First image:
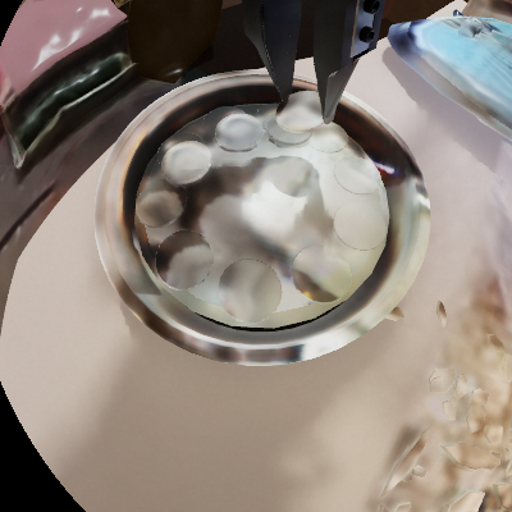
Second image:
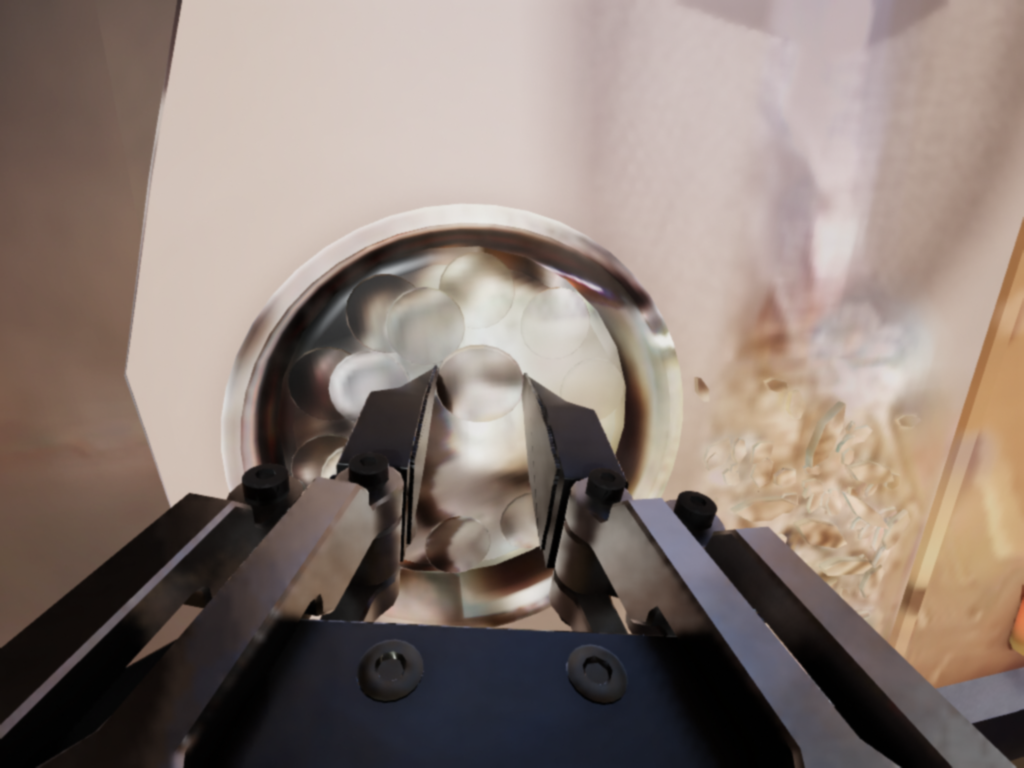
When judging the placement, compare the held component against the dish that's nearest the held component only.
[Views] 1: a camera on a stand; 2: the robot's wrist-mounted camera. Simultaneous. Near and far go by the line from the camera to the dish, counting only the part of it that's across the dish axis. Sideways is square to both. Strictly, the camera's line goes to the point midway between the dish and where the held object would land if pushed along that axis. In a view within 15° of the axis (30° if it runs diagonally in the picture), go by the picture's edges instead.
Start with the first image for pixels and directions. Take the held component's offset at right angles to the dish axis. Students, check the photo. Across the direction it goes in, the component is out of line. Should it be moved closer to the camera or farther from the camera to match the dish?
Closer
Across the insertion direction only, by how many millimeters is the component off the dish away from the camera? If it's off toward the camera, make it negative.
+22 mm
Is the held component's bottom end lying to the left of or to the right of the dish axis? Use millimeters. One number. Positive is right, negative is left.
13
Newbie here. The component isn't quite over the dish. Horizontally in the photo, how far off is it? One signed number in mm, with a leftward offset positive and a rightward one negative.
-13 mm
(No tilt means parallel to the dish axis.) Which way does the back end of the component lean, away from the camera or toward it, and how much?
Toward the camera, 6.2 degrees.
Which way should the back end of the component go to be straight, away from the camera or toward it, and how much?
Away from the camera, 6.2 degrees.
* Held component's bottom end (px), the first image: (304, 112)
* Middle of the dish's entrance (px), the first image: (264, 169)
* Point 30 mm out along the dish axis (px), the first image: (269, 111)
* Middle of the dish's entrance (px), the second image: (476, 447)
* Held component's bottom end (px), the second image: (479, 383)
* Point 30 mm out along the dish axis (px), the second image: (494, 493)
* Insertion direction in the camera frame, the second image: [-0.23, -0.30, 0.93]
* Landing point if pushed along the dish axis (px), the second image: (472, 370)
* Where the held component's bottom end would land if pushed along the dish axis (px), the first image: (299, 134)
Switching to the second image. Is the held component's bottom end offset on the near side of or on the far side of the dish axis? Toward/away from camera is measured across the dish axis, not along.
Near side
